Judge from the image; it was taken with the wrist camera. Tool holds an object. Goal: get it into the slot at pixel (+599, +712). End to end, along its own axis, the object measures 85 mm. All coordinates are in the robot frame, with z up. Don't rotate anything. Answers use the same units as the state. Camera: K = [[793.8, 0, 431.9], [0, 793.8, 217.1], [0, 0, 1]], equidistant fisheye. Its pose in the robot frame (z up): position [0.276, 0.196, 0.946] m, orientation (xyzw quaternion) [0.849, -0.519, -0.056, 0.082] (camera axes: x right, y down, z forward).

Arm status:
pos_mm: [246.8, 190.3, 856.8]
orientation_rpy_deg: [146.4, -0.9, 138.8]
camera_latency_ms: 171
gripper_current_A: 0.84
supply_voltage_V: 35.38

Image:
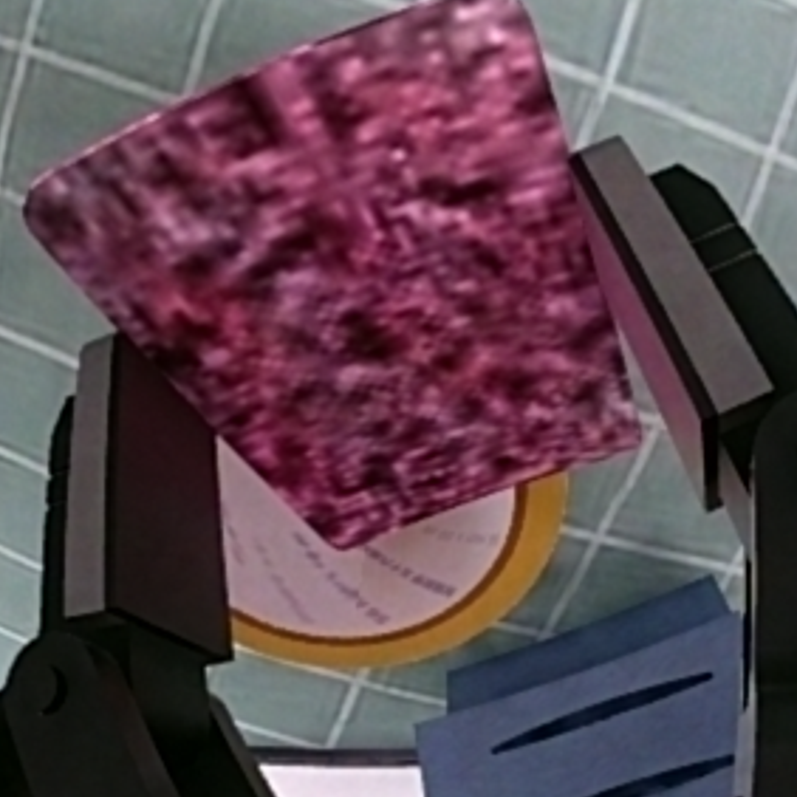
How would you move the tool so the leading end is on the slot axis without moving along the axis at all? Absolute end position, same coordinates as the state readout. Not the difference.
[241.8, 189.7, 866.5]

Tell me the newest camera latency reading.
171 ms

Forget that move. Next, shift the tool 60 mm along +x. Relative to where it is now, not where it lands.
[60.0, 0.0, 0.0]
